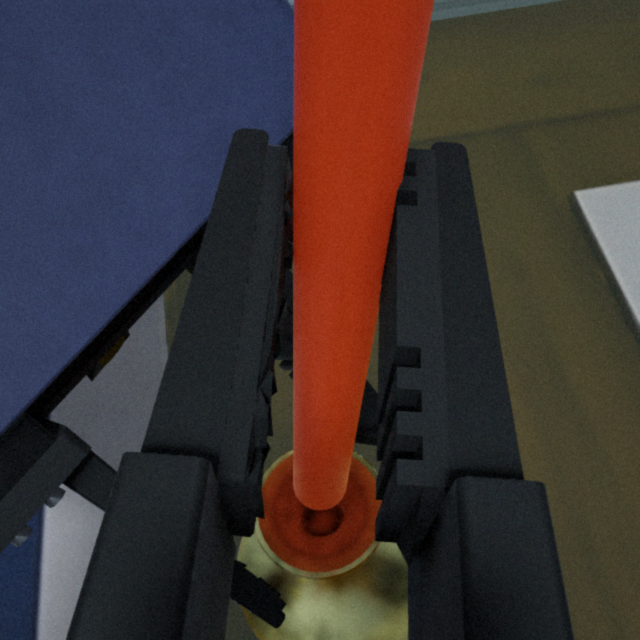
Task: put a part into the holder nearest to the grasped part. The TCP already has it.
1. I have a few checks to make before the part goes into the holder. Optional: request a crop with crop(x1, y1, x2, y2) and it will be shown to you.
crop(180, 350, 430, 600)
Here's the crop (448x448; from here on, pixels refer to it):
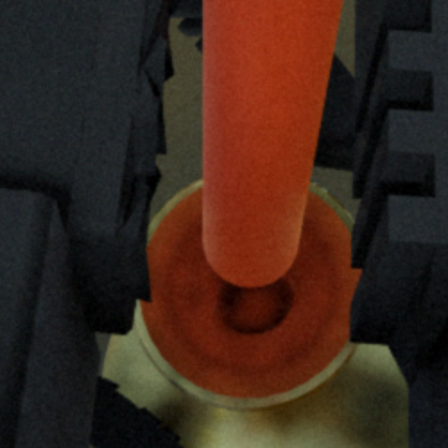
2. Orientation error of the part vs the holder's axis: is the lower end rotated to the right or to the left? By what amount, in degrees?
5.7 degrees left
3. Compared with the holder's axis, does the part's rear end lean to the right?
yes
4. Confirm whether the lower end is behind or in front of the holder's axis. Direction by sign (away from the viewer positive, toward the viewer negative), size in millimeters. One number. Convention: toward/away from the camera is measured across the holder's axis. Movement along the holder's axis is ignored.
-4
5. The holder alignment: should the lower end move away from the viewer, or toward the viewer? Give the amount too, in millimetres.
4 mm away
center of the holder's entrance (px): (250, 280)
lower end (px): (250, 243)
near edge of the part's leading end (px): (260, 289)
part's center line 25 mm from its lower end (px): (257, 161)
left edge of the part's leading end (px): (203, 252)
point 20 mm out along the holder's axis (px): (239, 234)
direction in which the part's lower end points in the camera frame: [-0.03, 0.55, 0.83]
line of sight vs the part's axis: 19.5 degrees
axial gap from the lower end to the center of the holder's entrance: 27 mm
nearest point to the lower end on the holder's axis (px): (235, 216)
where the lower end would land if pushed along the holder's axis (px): (262, 304)
